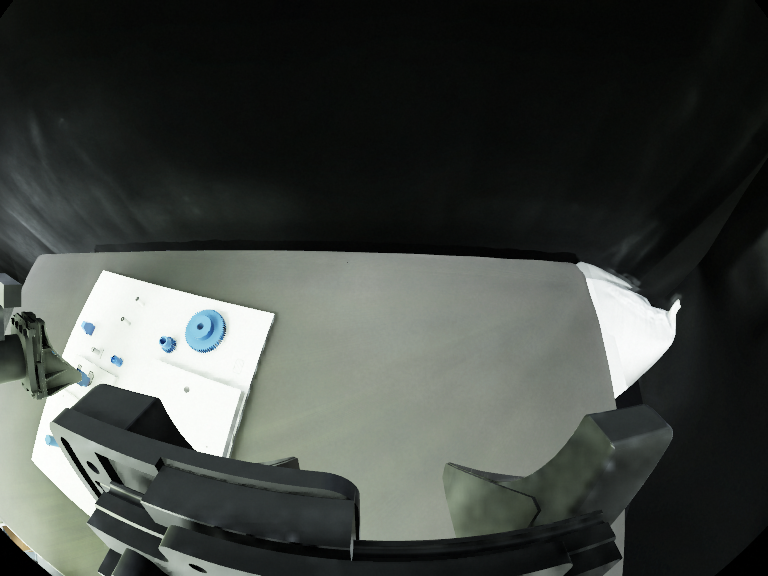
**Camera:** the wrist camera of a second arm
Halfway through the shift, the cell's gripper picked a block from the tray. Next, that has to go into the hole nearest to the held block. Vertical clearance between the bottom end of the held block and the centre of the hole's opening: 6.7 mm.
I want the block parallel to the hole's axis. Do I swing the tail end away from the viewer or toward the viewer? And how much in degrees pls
Can't tell exactly from this view: probably between 16° toward and 15° away. A closer look or another angle would help.

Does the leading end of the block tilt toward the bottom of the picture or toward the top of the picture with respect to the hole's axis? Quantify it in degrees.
Can't tell exactly from this view: somewhere between 10° up and 21° down. I'd look again from closer, or from another side.

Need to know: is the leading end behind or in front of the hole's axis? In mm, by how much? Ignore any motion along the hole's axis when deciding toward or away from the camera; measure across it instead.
Unclear from this view: probably between 14.0 mm in front and 3.0 mm in front. A closer look or another angle would help.

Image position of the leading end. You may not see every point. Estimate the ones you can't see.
(87, 382)

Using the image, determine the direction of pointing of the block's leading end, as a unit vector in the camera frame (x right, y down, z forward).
[0.02, 0.59, 0.80]

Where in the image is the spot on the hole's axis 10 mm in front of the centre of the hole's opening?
(85, 376)

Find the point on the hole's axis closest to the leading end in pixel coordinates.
(87, 377)

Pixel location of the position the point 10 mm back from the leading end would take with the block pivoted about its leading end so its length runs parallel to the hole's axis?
(83, 380)

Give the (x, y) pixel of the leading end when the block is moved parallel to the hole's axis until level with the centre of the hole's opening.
(90, 383)
